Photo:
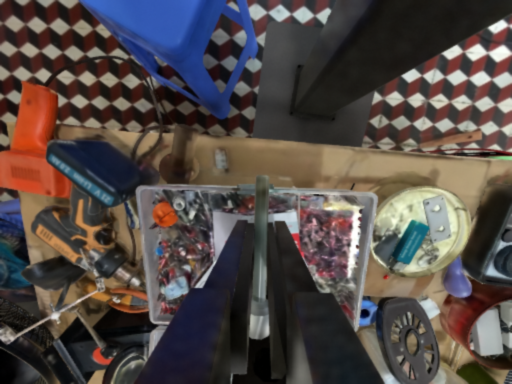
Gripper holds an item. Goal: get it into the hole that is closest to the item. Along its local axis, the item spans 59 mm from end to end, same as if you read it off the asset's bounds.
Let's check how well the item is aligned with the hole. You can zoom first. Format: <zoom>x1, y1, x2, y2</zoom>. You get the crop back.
<zoom>120, 154, 350, 384</zoom>
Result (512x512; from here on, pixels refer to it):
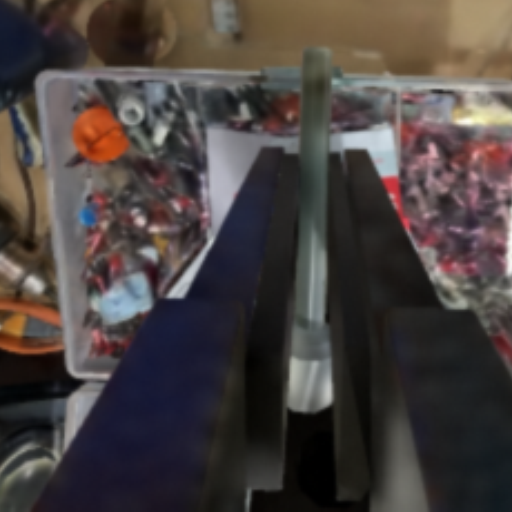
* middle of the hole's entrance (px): (331, 466)
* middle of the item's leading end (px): (304, 395)
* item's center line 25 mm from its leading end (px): (312, 251)
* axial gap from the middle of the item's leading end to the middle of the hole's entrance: 20.5 mm
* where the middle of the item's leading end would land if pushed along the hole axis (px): (299, 490)
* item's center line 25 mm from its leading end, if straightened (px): (312, 263)

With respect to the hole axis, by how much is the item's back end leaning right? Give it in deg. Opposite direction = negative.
-1

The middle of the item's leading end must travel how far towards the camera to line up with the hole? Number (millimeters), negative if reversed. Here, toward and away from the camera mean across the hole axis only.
-4.7

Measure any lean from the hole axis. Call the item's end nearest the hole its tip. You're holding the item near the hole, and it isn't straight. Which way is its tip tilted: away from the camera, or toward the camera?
toward
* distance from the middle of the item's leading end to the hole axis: 7.2 mm
